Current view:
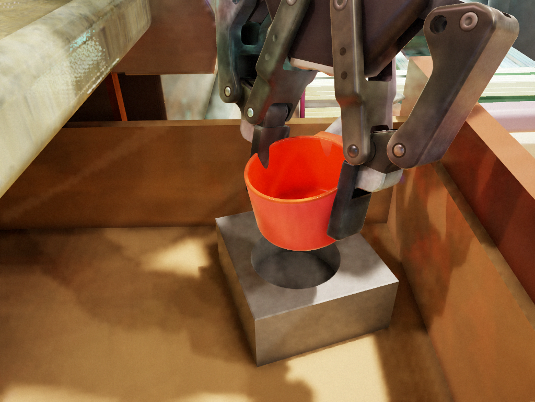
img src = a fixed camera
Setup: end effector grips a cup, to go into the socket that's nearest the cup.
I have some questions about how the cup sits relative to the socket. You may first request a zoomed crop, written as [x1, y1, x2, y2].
[190, 100, 470, 380]
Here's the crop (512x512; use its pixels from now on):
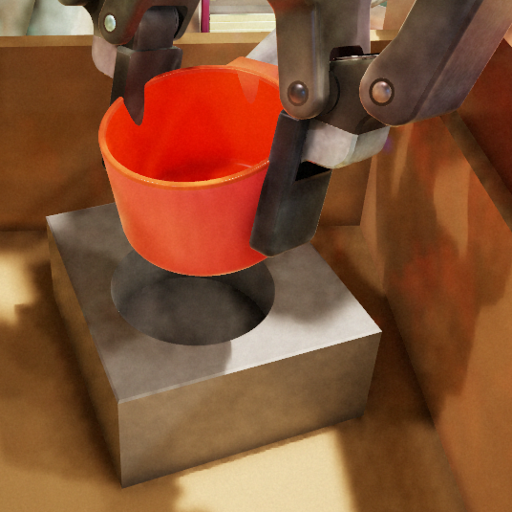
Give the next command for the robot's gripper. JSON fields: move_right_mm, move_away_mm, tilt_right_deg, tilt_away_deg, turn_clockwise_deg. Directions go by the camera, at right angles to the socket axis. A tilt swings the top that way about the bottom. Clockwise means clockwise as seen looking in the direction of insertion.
{"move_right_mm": -5.1, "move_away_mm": 16.2, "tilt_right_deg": 8, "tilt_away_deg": 6, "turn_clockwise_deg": 0}
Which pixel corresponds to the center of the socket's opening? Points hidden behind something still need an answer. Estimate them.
(192, 285)
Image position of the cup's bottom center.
(211, 217)
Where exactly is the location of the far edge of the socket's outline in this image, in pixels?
(194, 233)
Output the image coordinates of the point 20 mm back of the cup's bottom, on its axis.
(203, 164)
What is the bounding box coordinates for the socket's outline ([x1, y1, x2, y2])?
[110, 233, 274, 345]
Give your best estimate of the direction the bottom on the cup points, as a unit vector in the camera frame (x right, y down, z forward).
[0.16, 0.75, 0.64]
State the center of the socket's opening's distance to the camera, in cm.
27.1 cm
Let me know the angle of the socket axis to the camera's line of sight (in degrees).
48
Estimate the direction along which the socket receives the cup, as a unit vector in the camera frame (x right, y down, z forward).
[0.02, 0.82, 0.57]
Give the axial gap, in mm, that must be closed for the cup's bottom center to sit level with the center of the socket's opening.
41.3 mm
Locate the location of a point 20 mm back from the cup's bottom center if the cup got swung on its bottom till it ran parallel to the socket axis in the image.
(213, 160)
